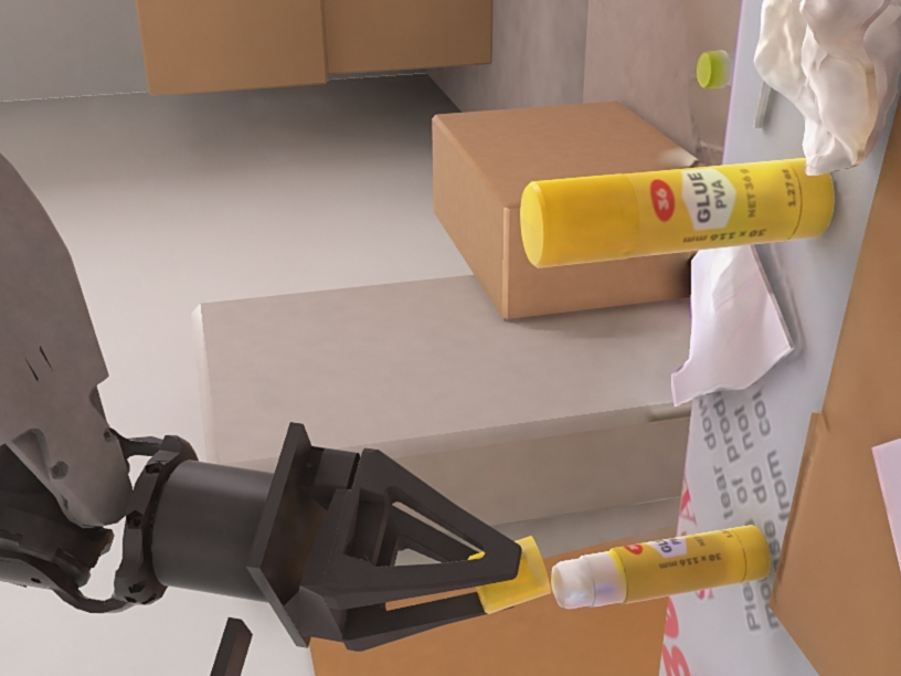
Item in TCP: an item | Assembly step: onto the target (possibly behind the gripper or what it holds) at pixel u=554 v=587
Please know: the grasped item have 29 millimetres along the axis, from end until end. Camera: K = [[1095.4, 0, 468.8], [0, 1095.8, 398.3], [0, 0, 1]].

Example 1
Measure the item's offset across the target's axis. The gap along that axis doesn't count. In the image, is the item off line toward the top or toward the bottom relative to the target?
Toward the top

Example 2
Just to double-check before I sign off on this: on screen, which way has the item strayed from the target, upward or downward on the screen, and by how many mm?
Upward, 10.6 mm

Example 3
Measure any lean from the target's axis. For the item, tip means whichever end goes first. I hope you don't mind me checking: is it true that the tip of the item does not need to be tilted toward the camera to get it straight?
Yes

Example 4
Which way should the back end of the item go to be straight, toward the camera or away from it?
Toward the camera, by 8.5°.

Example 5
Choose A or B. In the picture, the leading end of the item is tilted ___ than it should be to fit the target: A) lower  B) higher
B

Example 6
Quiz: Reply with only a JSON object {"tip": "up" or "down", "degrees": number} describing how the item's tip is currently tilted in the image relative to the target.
{"tip": "up", "degrees": 8.7}

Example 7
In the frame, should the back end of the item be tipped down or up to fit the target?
up
